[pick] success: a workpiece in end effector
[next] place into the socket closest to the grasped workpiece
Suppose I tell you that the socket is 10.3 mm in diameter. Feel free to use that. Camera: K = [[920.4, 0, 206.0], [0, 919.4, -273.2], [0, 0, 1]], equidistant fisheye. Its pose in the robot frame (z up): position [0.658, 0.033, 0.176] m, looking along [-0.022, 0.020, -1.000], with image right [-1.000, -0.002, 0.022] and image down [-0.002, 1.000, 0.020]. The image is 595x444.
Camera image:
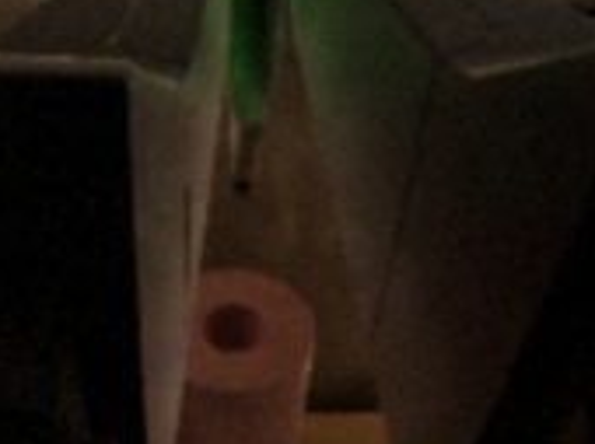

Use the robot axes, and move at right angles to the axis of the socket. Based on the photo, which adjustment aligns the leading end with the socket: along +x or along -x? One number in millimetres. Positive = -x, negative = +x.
-0.6
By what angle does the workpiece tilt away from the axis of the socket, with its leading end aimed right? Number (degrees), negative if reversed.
-1
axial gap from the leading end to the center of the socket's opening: 31.8 mm
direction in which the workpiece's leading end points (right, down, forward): [-0.02, 0.96, 0.27]
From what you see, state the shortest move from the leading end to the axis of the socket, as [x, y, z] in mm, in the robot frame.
[0.6, 0.6, 2.2]
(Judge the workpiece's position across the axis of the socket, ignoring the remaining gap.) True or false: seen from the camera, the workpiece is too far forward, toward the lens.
False
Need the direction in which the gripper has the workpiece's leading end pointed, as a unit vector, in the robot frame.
[0.01, 0.97, -0.25]
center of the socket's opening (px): (233, 328)
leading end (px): (243, 190)
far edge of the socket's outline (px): (234, 304)
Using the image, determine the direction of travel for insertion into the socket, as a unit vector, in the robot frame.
[0.00, 0.96, -0.28]
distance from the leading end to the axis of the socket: 2.4 mm
